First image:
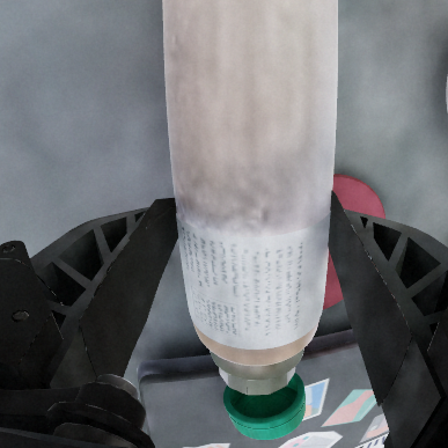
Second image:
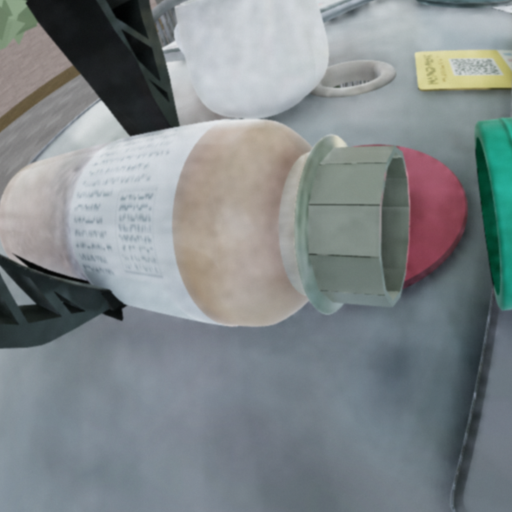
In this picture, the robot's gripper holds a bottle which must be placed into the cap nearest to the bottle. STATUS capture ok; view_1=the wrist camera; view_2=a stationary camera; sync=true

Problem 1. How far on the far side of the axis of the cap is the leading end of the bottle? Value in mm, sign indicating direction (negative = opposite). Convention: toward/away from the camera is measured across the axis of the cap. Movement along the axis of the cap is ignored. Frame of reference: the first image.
-0.3
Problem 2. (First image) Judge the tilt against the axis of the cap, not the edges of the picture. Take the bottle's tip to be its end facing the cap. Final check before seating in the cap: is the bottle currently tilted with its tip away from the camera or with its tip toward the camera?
It is tilted with its tip 5° away from the camera.
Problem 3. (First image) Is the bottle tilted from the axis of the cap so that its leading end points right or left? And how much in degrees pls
left, 8°
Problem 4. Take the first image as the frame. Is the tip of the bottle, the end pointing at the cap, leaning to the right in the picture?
No
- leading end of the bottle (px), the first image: (257, 366)
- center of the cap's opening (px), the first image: (263, 391)
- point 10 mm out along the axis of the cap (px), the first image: (260, 379)
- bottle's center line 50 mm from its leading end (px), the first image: (254, 281)
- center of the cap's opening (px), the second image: (488, 216)
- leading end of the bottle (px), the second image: (397, 226)
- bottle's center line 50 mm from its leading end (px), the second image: (214, 222)
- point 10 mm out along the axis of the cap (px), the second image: (442, 222)
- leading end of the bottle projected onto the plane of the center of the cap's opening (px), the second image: (487, 214)
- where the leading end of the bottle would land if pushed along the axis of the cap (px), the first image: (263, 392)
